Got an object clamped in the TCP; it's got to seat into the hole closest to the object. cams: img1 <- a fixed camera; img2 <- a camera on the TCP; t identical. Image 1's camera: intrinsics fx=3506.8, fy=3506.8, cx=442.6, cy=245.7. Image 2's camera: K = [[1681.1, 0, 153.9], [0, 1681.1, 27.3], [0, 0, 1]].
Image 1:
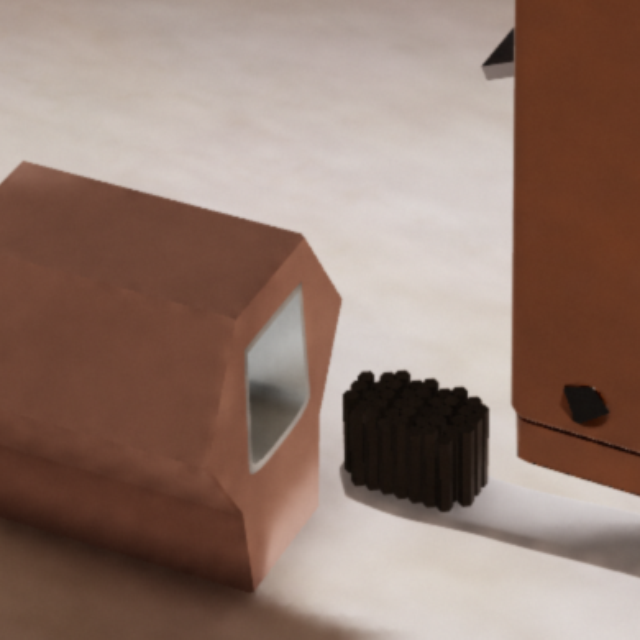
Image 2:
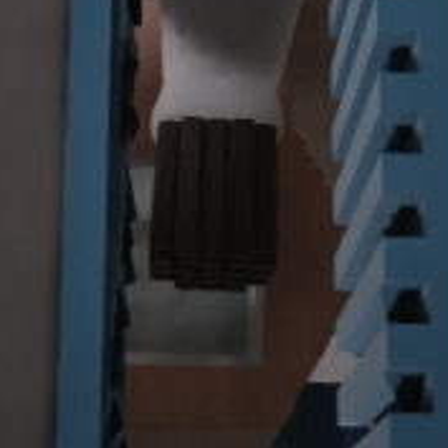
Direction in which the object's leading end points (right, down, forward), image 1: [-0.90, -0.25, 0.35]
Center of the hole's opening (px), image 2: (182, 258)
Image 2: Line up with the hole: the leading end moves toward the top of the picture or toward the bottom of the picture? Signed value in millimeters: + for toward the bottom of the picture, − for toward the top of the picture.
+2
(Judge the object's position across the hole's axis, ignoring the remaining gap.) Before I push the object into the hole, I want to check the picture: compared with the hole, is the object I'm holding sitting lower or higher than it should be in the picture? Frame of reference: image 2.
higher
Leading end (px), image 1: (344, 427)
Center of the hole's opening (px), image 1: (276, 380)
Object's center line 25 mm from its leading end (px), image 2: (217, 155)
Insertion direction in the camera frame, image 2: [0.02, 0.31, 0.95]
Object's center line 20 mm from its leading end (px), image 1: (474, 465)
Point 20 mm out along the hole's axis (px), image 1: (404, 416)
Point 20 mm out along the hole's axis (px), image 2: (182, 221)
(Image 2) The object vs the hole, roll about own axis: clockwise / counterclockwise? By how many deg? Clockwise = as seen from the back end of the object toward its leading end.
Clockwise, 1°
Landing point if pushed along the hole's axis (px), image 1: (267, 405)
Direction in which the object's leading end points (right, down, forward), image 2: [0.01, 0.32, 0.95]
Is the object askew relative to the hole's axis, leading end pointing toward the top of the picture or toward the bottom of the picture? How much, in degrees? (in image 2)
0°
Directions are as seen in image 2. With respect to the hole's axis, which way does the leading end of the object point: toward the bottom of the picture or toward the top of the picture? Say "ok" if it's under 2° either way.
ok
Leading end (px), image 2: (211, 215)
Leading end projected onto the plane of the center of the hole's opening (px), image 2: (210, 237)
